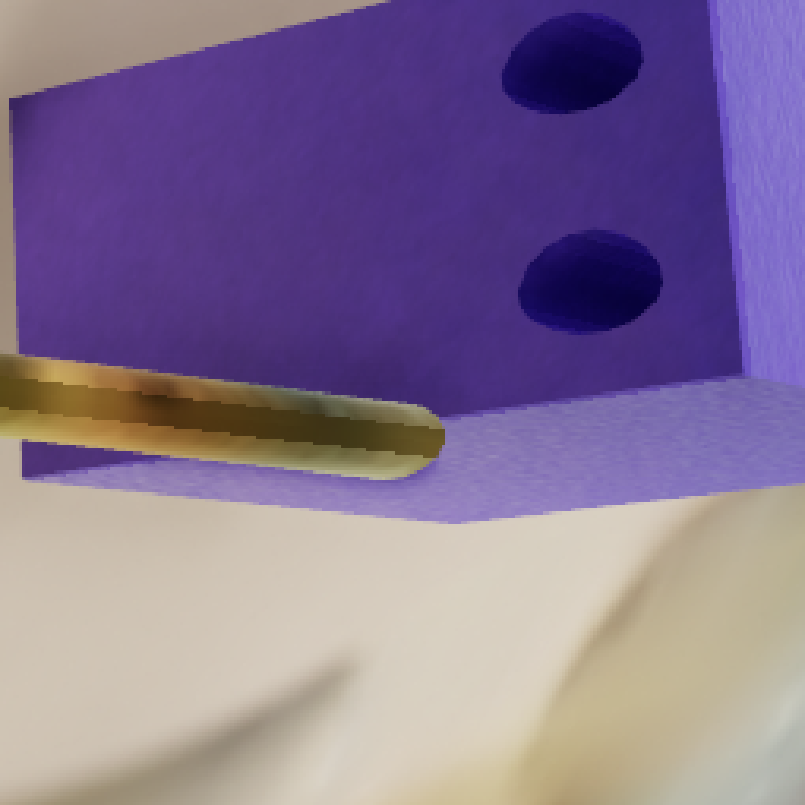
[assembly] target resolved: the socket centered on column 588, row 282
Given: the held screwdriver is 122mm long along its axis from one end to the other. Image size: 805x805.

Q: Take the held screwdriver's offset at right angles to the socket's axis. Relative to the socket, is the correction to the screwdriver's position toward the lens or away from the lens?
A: Away from the lens

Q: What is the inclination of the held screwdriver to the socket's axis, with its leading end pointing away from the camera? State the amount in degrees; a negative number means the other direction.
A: -12

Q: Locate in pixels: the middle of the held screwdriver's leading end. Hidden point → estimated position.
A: (398, 442)

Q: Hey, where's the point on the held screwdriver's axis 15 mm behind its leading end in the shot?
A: (142, 409)

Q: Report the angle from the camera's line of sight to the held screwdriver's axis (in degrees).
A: 46°

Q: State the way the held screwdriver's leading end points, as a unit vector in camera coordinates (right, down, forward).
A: [0.78, 0.16, 0.61]

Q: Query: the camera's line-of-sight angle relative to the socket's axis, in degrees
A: 31°

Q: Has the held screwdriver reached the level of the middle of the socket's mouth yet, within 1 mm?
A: no

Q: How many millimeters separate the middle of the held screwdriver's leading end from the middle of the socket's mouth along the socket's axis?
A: 21 mm

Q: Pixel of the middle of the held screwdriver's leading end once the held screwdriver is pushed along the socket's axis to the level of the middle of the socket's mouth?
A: (629, 474)

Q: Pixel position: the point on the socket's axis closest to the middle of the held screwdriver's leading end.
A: (358, 226)
